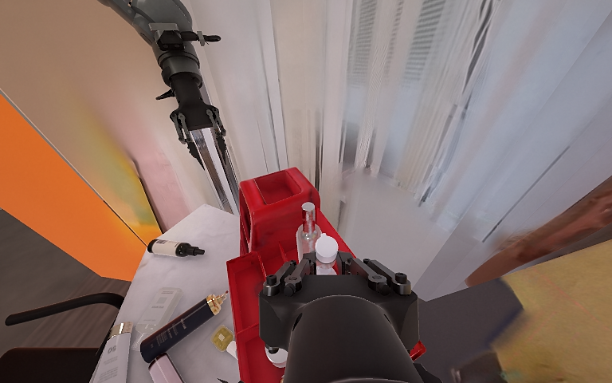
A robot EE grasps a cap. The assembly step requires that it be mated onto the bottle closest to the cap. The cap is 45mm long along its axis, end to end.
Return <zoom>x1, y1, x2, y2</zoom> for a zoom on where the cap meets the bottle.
<zoom>260, 220, 360, 320</zoom>
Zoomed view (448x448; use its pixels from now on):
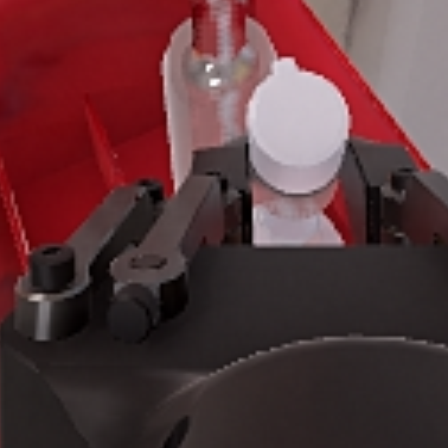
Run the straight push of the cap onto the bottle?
No. Swing the cap's rear end 15 deg away from the camera, pivoting on its leading end. Shift the cap 2.3 mm away from the camera. Then slide it straight on.
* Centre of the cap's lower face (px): [292, 173]
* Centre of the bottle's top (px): [289, 213]
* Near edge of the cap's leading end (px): [289, 221]
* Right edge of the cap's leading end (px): [338, 178]
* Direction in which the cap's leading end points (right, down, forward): [0.06, 0.59, 0.80]
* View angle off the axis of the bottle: 29 deg
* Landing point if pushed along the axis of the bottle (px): [289, 220]
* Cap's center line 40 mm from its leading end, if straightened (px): [297, 82]
